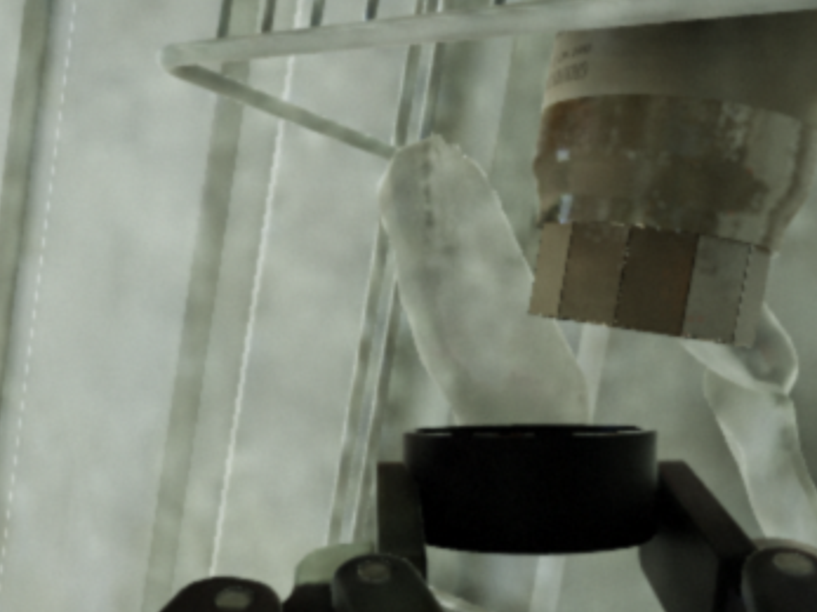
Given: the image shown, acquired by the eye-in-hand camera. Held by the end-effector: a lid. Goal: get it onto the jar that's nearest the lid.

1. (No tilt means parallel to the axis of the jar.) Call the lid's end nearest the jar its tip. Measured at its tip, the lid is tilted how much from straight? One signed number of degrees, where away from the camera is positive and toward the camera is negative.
+4°
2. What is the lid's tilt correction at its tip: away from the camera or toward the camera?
The tip needs 4° toward the camera.
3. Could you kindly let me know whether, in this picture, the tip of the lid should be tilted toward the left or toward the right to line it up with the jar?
The tip should be tilted toward the right.
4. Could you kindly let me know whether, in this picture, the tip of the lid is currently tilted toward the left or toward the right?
The tip is tilted toward the left.
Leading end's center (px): (526, 429)
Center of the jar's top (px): (636, 330)
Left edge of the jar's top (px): (526, 313)
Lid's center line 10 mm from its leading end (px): (527, 485)
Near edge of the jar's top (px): (642, 331)
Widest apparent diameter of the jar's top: 226 px
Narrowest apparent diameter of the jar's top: 1 px
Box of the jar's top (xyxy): [528, 313, 751, 348]
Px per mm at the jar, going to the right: 5.8
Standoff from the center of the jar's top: 20 mm
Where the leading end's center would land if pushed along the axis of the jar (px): (546, 316)
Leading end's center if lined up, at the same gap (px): (615, 442)
